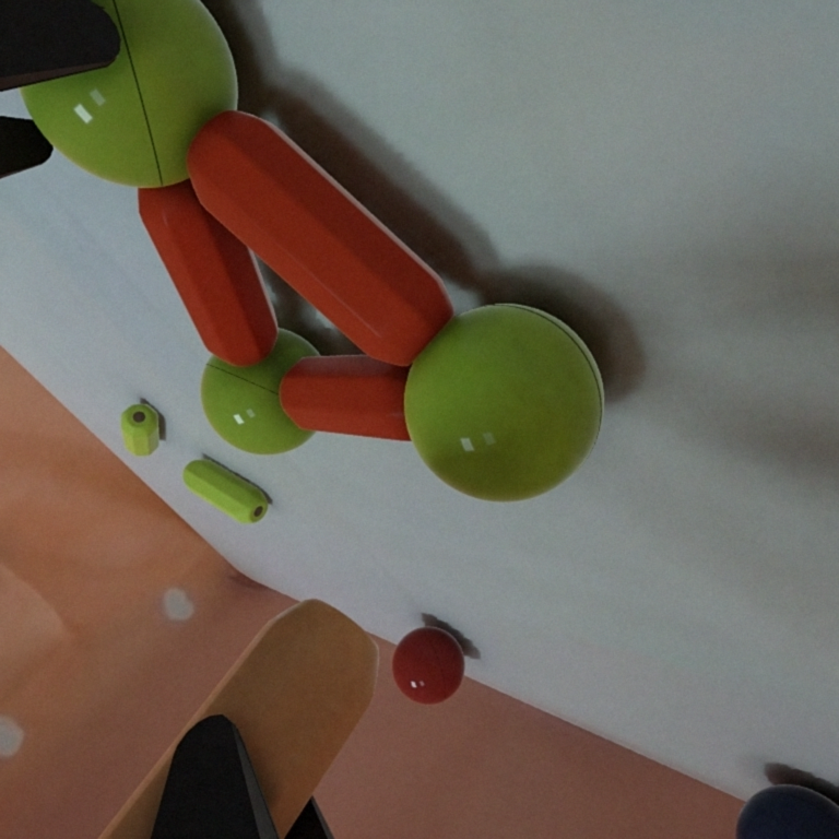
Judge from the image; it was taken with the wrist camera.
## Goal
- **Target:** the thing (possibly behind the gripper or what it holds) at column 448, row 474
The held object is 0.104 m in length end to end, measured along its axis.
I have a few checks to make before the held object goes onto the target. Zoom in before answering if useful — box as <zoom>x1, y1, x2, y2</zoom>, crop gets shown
<zoom>230, 410, 580, 760</zoom>
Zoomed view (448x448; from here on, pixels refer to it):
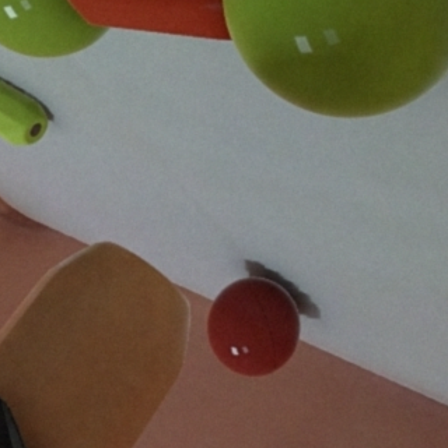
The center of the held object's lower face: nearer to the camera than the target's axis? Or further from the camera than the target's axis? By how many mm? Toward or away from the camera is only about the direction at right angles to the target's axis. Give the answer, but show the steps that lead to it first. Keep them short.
Leading end at [269, 101], target at [279, 82]
Gap along the axis ≈ 2.3 mm
Pushed straight on, it lands at [278, 88]
Its miss has a component of 5.3 px further from the camera
Scale that way ≈ 3.21 px/mm
Offset = 5.3 / 3.21 = 1.7 mm
Final answer: 1.7 mm further
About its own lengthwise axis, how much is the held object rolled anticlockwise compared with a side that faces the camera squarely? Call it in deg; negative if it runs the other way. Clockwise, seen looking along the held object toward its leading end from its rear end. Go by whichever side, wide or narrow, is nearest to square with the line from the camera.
-13
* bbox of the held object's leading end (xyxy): [182, 26, 369, 163]
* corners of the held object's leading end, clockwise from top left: [182, 68], [240, 26], [369, 139], [293, 163]
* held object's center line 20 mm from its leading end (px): [179, 227]
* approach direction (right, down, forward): [0.57, -0.69, 0.45]
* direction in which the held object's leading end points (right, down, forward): [0.54, -0.69, 0.48]
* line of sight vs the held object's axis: 65°
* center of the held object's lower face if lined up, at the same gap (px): [270, 95]
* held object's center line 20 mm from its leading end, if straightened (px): [175, 226]
